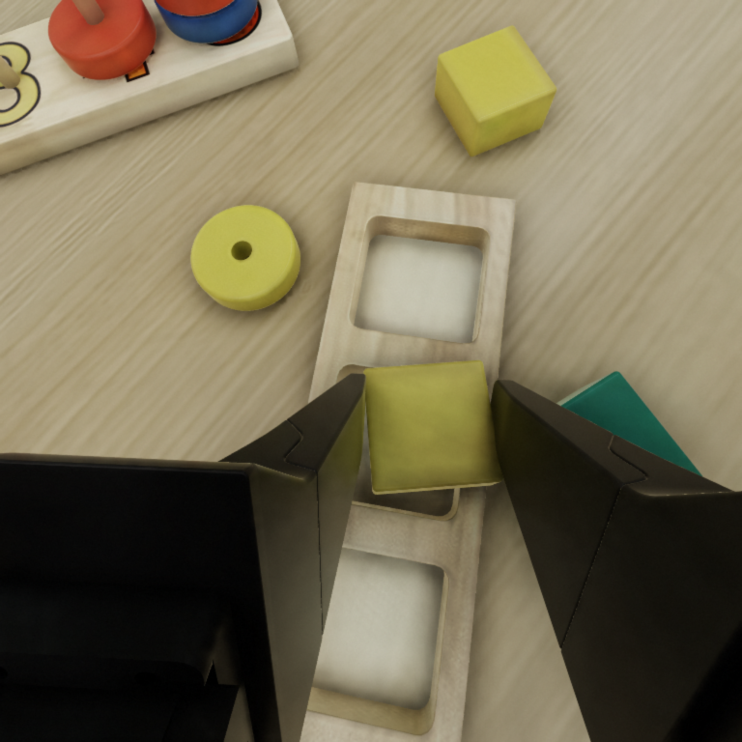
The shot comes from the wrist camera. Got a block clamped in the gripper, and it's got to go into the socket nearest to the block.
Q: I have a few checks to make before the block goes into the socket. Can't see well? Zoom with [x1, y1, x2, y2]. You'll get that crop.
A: [260, 280, 610, 630]
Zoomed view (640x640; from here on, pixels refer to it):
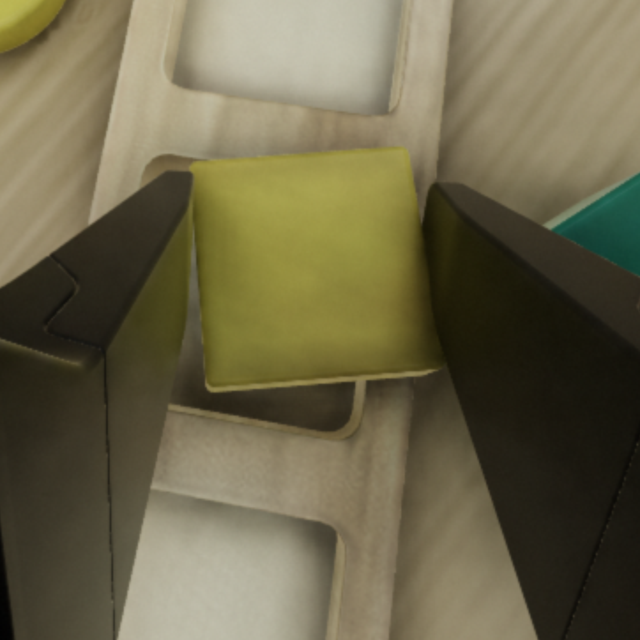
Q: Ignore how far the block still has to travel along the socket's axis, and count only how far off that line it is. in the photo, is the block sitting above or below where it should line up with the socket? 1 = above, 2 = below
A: 1
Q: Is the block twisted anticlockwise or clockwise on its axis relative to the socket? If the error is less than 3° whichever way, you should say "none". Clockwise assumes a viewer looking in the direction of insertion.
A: anticlockwise
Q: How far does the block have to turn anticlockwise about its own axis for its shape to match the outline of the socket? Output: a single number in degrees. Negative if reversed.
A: -14
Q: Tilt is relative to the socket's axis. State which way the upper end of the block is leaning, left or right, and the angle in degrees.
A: Right, 3 degrees
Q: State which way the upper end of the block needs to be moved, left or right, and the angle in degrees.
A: Left, 3 degrees
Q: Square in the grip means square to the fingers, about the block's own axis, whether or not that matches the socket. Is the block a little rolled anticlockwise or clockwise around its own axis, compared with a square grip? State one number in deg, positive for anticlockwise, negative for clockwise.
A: 7
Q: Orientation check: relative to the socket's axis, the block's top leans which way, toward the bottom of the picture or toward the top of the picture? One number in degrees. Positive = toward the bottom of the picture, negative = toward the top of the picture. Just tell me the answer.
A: -6
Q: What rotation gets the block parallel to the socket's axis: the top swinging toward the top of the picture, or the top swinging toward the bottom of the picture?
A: down
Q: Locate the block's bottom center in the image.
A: (303, 275)
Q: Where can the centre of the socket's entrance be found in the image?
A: (247, 290)
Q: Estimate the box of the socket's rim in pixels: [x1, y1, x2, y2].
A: [97, 150, 390, 446]
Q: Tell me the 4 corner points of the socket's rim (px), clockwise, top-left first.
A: (146, 150), (390, 187), (359, 446), (97, 397)
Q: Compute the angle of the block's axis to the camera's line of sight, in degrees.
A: 14
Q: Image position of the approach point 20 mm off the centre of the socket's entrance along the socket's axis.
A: (245, 277)
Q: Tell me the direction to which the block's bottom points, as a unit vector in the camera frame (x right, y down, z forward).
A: [0.00, 0.34, 0.94]
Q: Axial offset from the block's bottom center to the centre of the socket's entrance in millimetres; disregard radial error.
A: Unclear when looking along the axis: roughly 3 to 17 mm. A side view would settle it.
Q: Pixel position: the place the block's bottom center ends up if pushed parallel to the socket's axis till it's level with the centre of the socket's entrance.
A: (301, 279)
